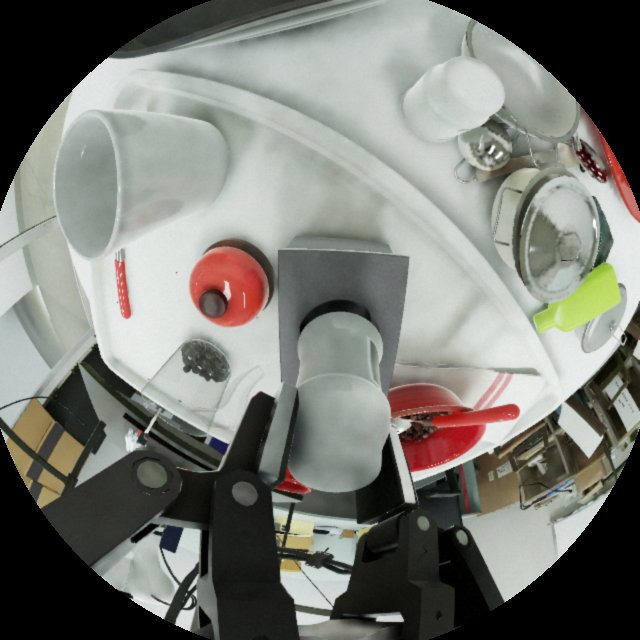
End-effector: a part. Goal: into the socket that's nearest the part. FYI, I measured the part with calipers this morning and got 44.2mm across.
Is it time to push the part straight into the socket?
Not yet. Swing the part's tail end 8 degrees right and 5 degrees to the near side, pivoting on its leading end. Move the part 1 mm right and 2 mm to the near side. Then slide it straight in.

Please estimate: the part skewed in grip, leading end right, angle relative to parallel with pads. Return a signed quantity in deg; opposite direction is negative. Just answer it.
0
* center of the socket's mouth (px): [339, 340]
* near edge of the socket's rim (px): [329, 301]
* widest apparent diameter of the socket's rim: 83 px
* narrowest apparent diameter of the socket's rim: 75 px
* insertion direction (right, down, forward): [-0.02, -0.32, 0.95]
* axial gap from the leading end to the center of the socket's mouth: 7 mm
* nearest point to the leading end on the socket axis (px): [340, 345]
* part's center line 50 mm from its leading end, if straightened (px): [354, 414]
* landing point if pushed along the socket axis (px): [338, 344]
